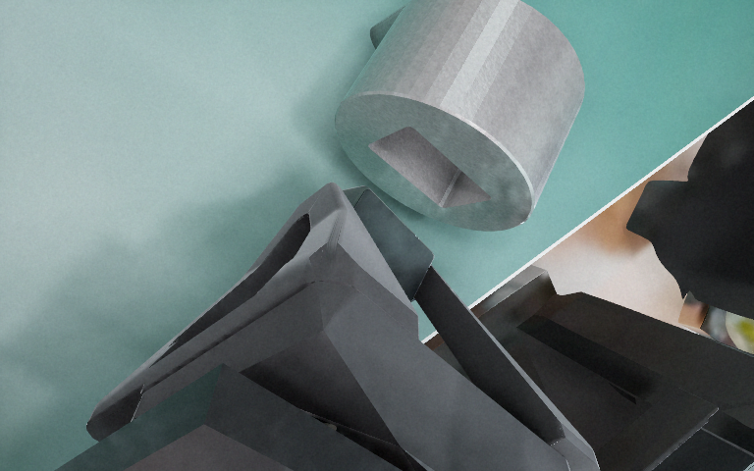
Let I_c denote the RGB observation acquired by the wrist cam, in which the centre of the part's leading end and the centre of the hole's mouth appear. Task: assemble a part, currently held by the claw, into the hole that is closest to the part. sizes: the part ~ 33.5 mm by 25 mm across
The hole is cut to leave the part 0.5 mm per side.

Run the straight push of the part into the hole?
Not yet. Tilt the part's back end 6° away from the camera, pivoting on its leading end. Twist it 8° counterclockwise, as seen from its back end. Shift the part 5.5 mm right and 7.6 mm towards the camera. Then guide it straight in.
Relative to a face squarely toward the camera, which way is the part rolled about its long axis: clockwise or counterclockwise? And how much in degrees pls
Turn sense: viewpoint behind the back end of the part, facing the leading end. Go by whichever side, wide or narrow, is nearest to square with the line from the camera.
30° clockwise
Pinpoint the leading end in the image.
[378, 223]
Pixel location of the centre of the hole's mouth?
[428, 171]
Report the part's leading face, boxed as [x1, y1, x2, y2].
[320, 182, 438, 255]
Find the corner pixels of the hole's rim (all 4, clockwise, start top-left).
[366, 145], [410, 125], [494, 199], [442, 208]
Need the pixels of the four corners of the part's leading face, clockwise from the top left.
[320, 192], [367, 182], [438, 254], [387, 255]
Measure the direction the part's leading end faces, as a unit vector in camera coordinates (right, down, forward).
[0.46, -0.79, 0.41]
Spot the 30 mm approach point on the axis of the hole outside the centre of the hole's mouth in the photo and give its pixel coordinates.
[382, 253]
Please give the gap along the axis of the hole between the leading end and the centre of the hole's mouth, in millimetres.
19.8
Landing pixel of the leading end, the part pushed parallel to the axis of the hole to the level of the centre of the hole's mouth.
[407, 172]
